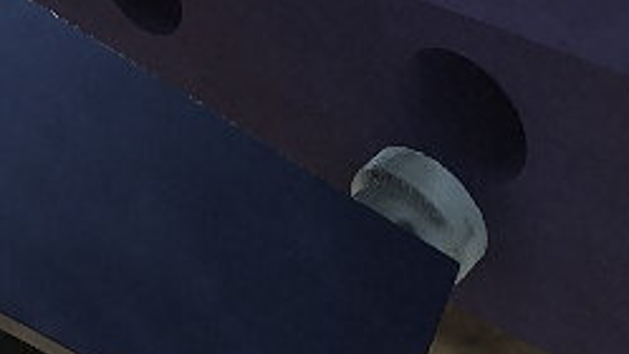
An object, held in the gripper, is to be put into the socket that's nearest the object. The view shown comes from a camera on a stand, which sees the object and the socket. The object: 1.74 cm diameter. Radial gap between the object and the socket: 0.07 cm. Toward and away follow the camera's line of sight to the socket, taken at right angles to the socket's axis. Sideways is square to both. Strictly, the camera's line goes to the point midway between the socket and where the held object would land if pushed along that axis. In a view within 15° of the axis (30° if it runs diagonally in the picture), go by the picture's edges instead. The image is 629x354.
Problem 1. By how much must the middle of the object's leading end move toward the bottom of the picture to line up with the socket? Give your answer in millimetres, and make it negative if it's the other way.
-5.1
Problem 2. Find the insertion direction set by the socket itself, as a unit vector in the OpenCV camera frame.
[0.59, -0.44, 0.67]
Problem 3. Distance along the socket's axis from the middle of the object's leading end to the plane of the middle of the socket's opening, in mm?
3.0 mm
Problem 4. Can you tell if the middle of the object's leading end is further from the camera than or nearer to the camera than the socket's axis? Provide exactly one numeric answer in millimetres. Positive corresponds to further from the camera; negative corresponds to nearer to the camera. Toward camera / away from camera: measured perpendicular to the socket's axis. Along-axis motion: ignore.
11.8
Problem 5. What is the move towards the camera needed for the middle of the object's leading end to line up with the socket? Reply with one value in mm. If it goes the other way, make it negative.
11.8
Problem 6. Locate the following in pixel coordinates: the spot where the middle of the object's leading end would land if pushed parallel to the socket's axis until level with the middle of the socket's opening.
[446, 188]
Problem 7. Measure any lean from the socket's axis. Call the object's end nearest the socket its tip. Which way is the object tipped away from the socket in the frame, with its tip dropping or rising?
rising
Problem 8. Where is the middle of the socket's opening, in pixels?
[460, 117]
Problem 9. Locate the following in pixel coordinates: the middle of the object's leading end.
[431, 203]
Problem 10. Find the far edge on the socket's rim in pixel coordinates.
[427, 149]
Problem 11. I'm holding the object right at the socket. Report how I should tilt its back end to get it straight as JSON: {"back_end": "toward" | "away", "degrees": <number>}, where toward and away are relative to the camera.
{"back_end": "toward", "degrees": 4.3}
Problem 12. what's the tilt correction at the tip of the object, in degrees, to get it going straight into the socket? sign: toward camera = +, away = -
-4.3°
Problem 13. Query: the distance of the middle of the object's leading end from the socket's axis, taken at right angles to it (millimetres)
12.9 mm
